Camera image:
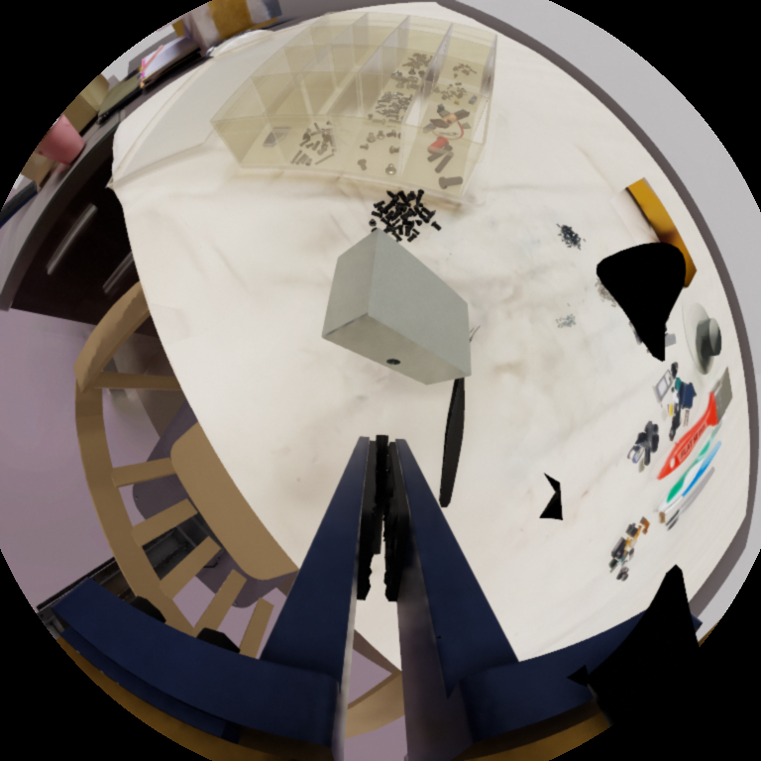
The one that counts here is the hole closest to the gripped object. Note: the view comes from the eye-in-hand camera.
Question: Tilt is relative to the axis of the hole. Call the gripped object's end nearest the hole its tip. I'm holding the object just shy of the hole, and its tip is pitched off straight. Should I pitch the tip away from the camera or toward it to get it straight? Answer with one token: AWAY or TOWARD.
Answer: AWAY
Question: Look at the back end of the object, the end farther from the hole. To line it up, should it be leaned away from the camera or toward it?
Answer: Toward it
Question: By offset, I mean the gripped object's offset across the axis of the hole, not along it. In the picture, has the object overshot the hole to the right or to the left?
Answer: It has overshot to the left.
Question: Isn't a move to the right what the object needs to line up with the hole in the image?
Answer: Yes
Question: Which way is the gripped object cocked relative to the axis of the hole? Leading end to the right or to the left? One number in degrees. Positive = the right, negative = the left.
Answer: -1
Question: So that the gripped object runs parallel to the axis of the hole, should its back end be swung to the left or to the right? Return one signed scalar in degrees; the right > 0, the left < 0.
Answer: -1
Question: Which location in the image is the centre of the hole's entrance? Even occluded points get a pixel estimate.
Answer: (393, 361)
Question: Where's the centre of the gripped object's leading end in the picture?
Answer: (382, 435)
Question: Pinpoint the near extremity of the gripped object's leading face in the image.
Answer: (382, 434)
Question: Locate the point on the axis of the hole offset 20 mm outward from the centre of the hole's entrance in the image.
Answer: (389, 410)
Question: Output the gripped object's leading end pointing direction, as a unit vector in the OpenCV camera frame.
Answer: [0.07, -0.97, 0.25]
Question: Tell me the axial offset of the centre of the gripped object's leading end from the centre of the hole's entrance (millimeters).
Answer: 29.6 mm
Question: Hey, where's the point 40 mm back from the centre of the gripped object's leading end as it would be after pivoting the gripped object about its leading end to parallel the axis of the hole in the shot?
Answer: (373, 542)
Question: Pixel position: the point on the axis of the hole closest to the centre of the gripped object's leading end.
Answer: (387, 435)
